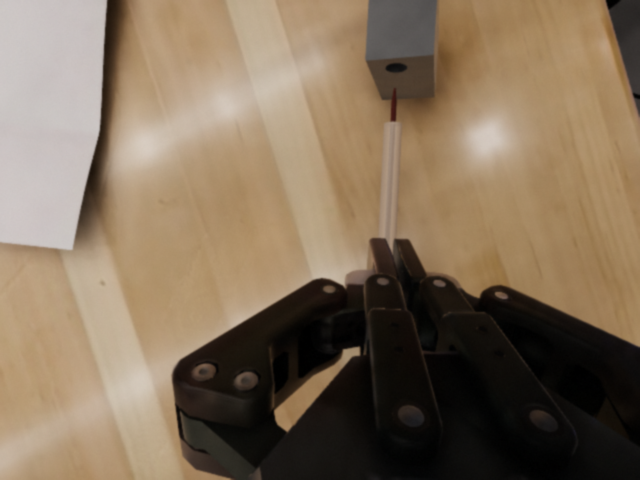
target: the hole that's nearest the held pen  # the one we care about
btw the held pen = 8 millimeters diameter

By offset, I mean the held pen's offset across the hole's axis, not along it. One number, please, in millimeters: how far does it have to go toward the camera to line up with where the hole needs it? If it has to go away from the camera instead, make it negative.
-1.6 mm
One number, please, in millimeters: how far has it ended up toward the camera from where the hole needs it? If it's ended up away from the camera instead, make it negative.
+1.6 mm
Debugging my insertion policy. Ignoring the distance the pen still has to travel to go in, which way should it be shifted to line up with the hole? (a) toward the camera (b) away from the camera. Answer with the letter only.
b
